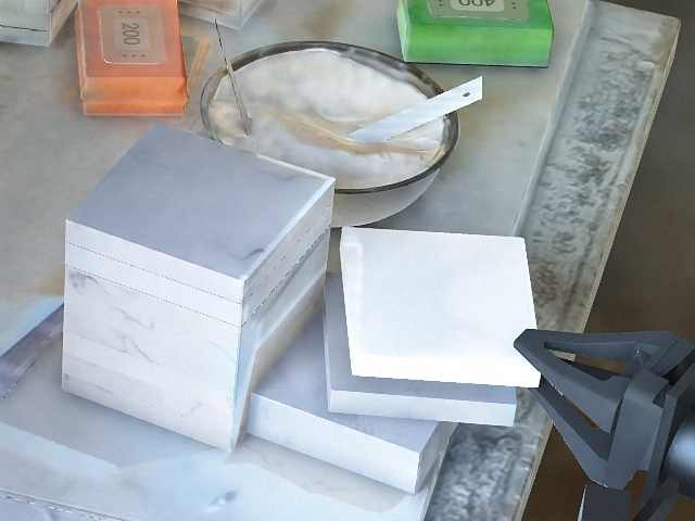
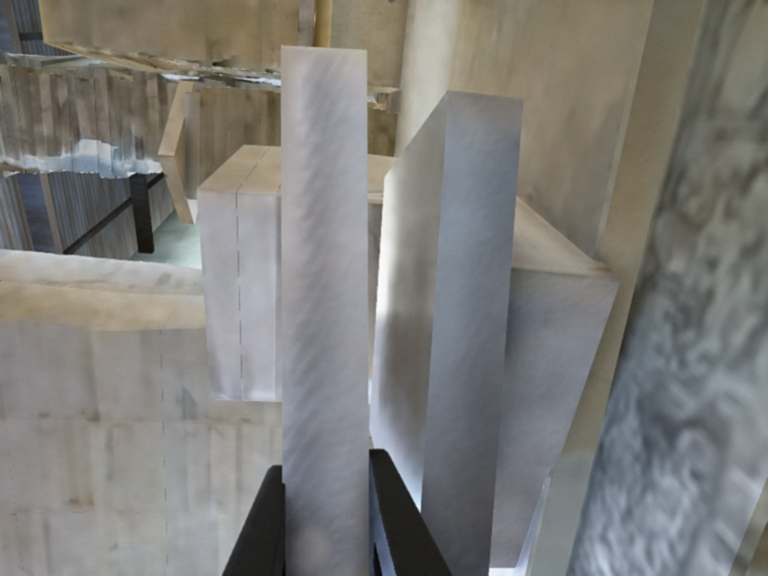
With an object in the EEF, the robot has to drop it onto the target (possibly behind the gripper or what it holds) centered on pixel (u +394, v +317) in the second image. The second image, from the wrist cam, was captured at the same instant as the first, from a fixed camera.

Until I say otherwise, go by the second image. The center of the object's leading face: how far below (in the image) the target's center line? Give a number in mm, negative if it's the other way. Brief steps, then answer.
Leading end at x=350, y=313, target at x=394, y=317
Gap along the axis ≈ 13.5 mm
Pushed straight on, it lands at x=398, y=316
Its miss has a component of 1.3 px toward the top of the picture
Scale that way ≈ 3.5 px/mm
Offset = 1.3 / 3.5 = 0.4 mm
Answer: -0.4
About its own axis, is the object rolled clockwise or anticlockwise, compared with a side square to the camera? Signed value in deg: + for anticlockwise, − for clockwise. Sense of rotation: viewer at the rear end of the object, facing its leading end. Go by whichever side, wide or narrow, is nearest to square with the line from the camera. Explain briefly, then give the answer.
Across its leading end, its midline runs from x=349, y=128 to x=350, y=497
Square to the camera, that would run from x=348, y=132 to x=351, y=501
So it's rolled about 3° clockwise
Answer: -3
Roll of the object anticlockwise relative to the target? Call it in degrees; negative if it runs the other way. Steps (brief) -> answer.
Across its leading end, its midline runs from x=349, y=128 to x=350, y=497
Matched to the target, that would run from x=349, y=127 to x=350, y=495
So it's rolled about 2° anticlockwise
Answer: 2
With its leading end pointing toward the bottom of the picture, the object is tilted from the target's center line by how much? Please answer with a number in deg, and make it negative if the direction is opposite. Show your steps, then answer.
Leading end at x=350, y=313
10 mm back along its center line: x=313, y=313
If it were straight, that would be at x=313, y=311
The difference has a component of 2.4 px toward the bottom of the picture
At about 3.69 px/mm, that's 2.4 / 3.69 = 0.7 mm
Its rear end leans asin(0.7 / 10) = 4° that way, so its leading end points toward the top of the picture
Answer: -4
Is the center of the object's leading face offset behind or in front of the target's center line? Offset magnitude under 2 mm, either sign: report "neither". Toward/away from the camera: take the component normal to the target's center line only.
In front
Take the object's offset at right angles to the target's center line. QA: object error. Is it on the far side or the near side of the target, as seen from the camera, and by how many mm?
Near side, 8.7 mm
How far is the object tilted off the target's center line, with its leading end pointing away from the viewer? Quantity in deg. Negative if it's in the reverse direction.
0
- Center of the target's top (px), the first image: x=417, y=336
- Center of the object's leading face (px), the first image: x=436, y=315
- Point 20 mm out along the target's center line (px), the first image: x=421, y=306
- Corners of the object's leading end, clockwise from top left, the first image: x=340, y=247, x=521, y=256, x=538, y=387, x=347, y=378
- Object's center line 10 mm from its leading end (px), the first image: x=439, y=301
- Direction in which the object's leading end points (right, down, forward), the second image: [0.99, 0.00, 0.13]
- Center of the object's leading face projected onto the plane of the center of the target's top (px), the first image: x=433, y=335
